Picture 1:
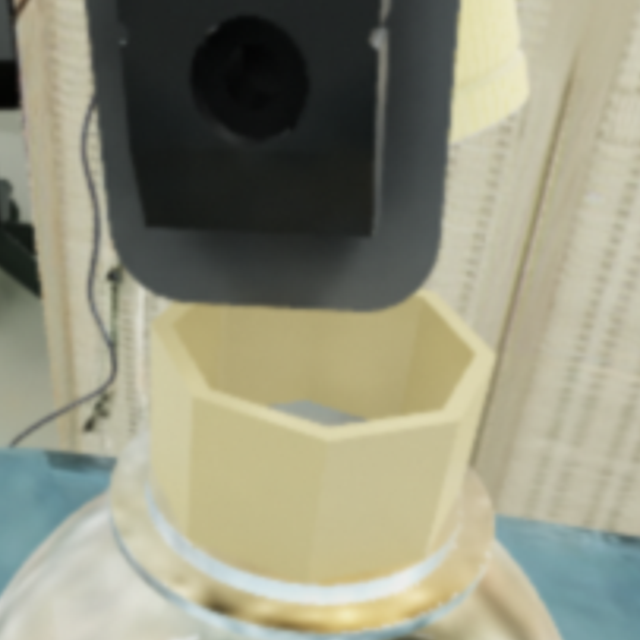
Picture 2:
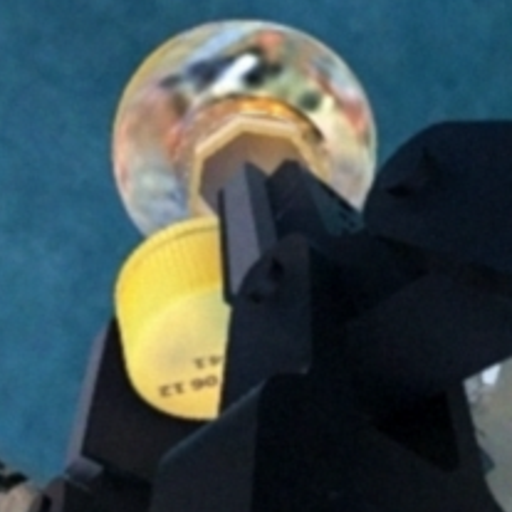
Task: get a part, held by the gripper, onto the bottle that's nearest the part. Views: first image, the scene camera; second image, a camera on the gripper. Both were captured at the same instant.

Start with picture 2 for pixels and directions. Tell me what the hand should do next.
Tilt the part's tail end 10 degrees to the left and 20 degrees toward the viewer, pivoting on its leading end. Move the part 11 mm to the right and 15 mm toward the viewer. Then guide it straight on.
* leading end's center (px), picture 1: (336, 141)
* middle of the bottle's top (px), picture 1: (325, 339)
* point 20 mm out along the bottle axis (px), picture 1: (366, 43)
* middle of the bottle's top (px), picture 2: (258, 192)
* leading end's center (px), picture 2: (204, 291)
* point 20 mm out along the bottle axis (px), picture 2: (266, 222)
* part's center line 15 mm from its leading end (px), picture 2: (223, 352)
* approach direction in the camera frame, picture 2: [-0.01, -0.38, 0.93]
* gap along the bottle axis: 8 mm
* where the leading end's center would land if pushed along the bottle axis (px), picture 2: (205, 275)
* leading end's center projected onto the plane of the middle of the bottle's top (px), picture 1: (324, 231)
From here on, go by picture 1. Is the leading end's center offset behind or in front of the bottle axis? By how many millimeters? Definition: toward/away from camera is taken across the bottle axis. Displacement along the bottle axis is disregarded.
behind, 18 mm
